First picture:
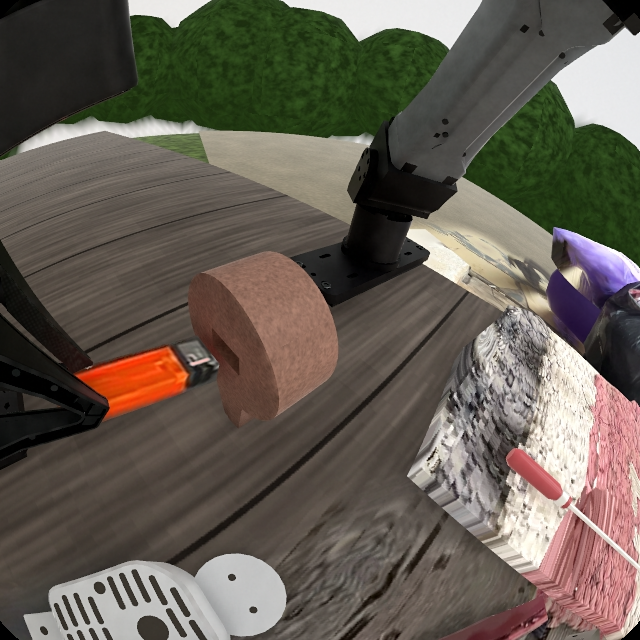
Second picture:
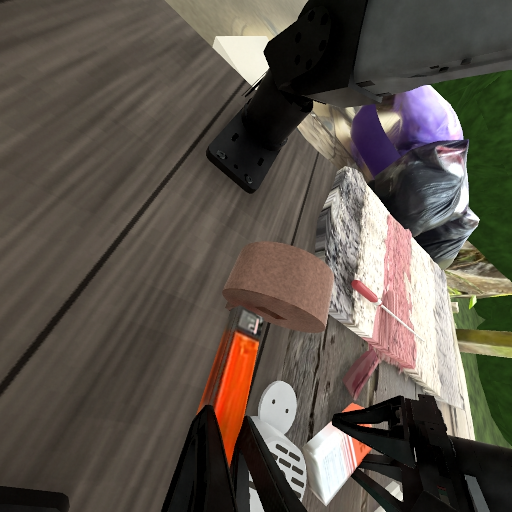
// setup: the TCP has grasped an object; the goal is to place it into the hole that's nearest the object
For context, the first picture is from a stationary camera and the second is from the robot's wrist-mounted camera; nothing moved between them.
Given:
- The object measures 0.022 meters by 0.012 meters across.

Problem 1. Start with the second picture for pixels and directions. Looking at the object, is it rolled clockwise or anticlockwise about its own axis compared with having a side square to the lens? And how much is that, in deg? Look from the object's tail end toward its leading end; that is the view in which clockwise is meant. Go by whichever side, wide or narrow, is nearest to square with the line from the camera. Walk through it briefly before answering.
Across its leading end, its midline runs from (235, 306) to (258, 319)
Square to the camera, that would run from (233, 309) to (262, 317)
So it's rolled about 31° clockwise
So: clockwise, 31°

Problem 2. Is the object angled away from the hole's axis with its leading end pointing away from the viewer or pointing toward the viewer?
away

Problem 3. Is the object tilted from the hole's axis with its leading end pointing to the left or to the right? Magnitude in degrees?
left, 6°

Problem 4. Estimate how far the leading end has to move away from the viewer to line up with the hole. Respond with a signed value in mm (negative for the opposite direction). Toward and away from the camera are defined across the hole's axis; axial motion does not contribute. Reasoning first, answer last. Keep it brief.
The second picture: leading end at (247, 313), hole at (270, 313)
The first picture: leading end at (206, 357), hole at (225, 351)
Let g be the gap along the axis, d the offset away from the second picture's camera, and s the offset to the right in the second picture
s ≈ -15.3 mm
In the second picture it looks 5.7 mm out along the axis: 0.98 g + 0.21 d + 0.01 s = 5.7
In the first picture it looks -1.6 mm across the axis (down is positive): 0.92 d + 0.38 s = -1.6
Solving: g = 5.0 mm, d = 4.6 mm
So: -4.6
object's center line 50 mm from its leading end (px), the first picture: (113, 387)
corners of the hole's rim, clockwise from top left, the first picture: (211, 327), (239, 358), (239, 376), (213, 345)
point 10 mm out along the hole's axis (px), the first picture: (207, 361)
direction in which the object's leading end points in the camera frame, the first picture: [0.63, -0.20, 0.75]
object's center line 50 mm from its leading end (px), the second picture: (225, 395)
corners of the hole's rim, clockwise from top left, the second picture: (253, 306), (263, 306), (287, 319), (276, 319)
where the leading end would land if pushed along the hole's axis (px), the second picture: (250, 306)
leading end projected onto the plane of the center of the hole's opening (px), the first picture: (214, 353)
